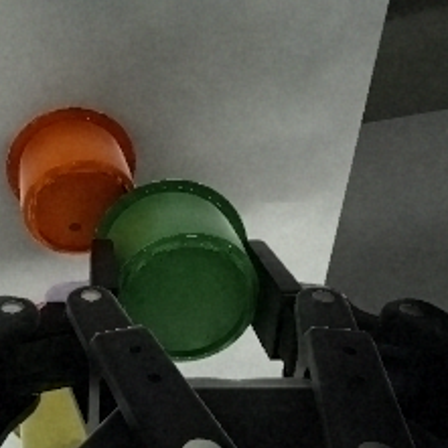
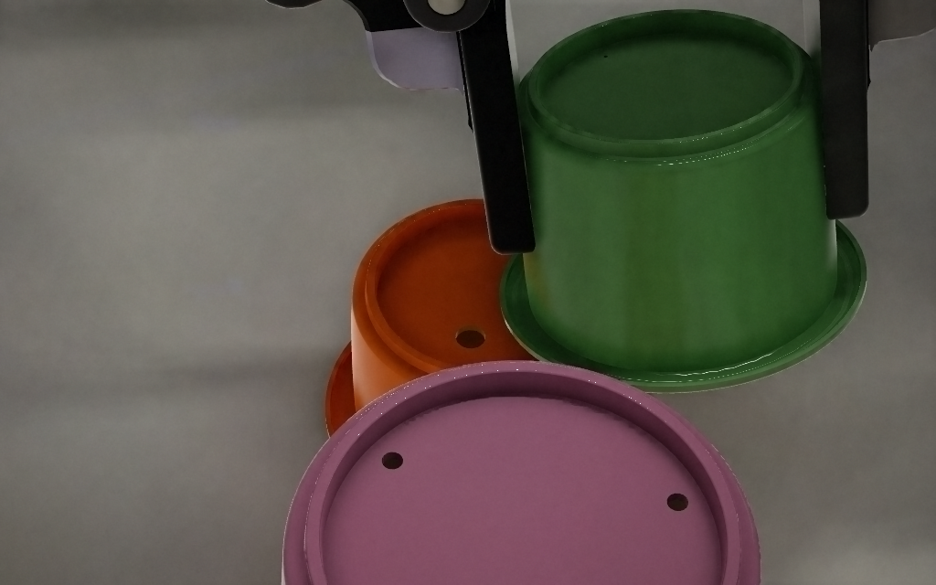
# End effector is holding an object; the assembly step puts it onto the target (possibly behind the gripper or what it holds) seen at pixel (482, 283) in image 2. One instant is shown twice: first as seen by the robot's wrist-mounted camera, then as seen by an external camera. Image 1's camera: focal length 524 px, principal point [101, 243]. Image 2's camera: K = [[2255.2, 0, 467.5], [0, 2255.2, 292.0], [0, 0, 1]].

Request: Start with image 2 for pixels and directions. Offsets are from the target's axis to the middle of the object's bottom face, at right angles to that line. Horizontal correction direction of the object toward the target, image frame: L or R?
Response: L
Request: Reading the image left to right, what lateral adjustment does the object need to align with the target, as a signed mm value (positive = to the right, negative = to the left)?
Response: -30.7 mm
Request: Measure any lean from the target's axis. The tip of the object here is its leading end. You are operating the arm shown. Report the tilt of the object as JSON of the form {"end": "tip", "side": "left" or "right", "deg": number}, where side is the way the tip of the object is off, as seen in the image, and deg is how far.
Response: {"end": "tip", "side": "right", "deg": 9}
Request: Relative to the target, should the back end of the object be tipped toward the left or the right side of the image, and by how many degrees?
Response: Toward the right side, 9 degrees
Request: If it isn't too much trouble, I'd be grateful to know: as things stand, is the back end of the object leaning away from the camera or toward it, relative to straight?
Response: Away
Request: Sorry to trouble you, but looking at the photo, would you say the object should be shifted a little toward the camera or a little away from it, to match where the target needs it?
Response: away
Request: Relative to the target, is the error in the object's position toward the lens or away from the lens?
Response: Toward the lens
